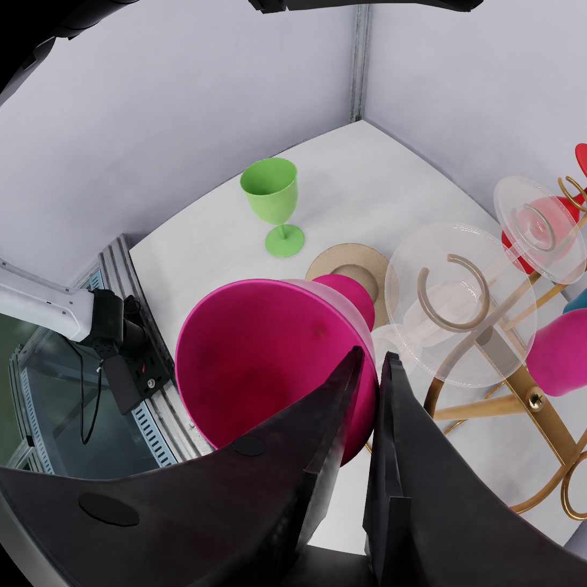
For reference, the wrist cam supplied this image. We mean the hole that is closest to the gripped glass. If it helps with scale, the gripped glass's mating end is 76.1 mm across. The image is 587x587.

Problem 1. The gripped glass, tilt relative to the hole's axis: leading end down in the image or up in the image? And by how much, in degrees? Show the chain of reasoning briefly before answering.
Leading end at (333, 315)
50 mm back along its center line: (322, 326)
If it were straight, that would be at (323, 331)
The difference has a component of 4.6 px up in the image
At about 1.27 px/mm, that's 4.6 / 1.27 = 3.6 mm
Its back end leans asin(3.6 / 50) = 4° that way, so its leading end points down in the image
=> 4 degrees down
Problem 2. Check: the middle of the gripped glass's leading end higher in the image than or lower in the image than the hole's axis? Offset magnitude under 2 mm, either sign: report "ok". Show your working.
Leading end at (333, 315), hole at (350, 291)
Gap along the axis ≈ 142.4 mm
Pushed straight in, it lands at (349, 291)
Its miss has a component of 0.5 px up in the image
Scale that way ≈ 0.7 px/mm
Offset = 0.5 / 0.7 = 0.7 mm
=> ok
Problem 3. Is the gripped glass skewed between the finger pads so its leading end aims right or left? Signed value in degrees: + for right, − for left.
-2
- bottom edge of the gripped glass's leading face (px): (333, 354)
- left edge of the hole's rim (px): (323, 291)
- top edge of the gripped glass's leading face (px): (333, 274)
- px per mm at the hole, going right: 0.7
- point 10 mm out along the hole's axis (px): (349, 292)
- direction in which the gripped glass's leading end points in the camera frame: [0.14, -0.18, 0.97]
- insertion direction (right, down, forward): [0.14, -0.25, 0.96]
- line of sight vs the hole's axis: 11 degrees
